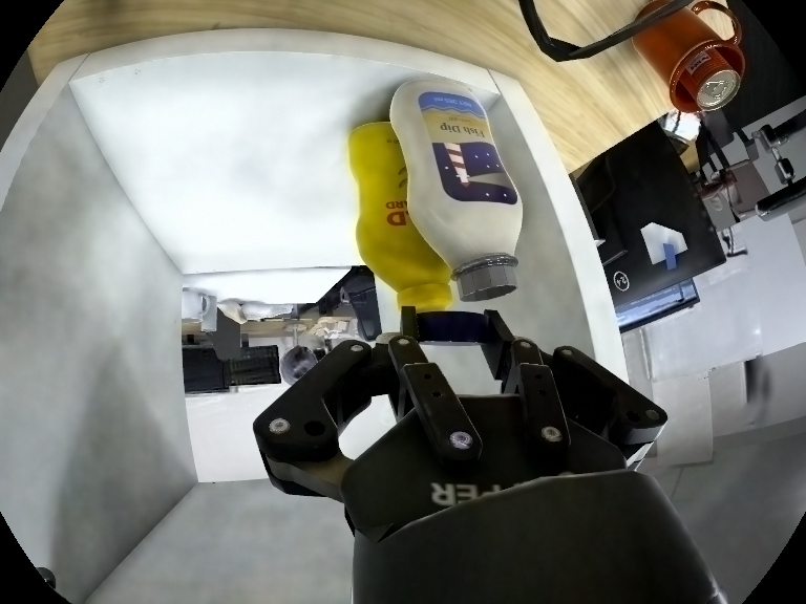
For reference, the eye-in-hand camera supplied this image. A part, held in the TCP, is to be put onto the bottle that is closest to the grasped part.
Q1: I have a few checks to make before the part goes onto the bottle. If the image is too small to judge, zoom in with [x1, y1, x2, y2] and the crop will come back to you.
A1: [320, 190, 590, 460]
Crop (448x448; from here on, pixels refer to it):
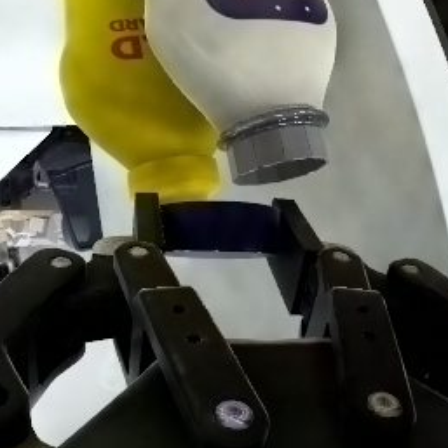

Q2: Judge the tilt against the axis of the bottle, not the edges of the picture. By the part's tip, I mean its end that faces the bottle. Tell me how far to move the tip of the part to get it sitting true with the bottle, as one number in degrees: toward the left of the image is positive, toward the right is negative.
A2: 12°

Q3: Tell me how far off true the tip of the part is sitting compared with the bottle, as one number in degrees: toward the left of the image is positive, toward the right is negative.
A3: -12°

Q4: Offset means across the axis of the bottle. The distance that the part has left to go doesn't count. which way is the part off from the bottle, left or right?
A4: left

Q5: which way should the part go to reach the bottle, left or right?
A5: right

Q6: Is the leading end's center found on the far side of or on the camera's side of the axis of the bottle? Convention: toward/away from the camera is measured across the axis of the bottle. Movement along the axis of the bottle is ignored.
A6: Camera's side

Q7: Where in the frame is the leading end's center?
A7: (216, 210)

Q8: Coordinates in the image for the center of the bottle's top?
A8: (281, 172)

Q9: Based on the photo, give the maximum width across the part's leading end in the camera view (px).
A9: 125 px

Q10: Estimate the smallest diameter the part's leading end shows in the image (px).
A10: 19 px

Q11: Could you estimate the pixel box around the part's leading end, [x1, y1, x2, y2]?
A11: [153, 200, 279, 219]

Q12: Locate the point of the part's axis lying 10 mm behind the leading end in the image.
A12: (215, 242)

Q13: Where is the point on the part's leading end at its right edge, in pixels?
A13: (279, 210)

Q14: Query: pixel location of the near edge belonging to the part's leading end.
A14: (209, 200)

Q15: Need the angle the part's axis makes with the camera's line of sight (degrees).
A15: 81°

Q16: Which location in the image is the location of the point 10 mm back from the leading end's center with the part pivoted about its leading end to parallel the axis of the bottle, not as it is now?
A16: (222, 241)

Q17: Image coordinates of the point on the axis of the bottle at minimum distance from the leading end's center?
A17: (288, 200)

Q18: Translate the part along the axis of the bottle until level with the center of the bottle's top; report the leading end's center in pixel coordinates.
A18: (210, 181)
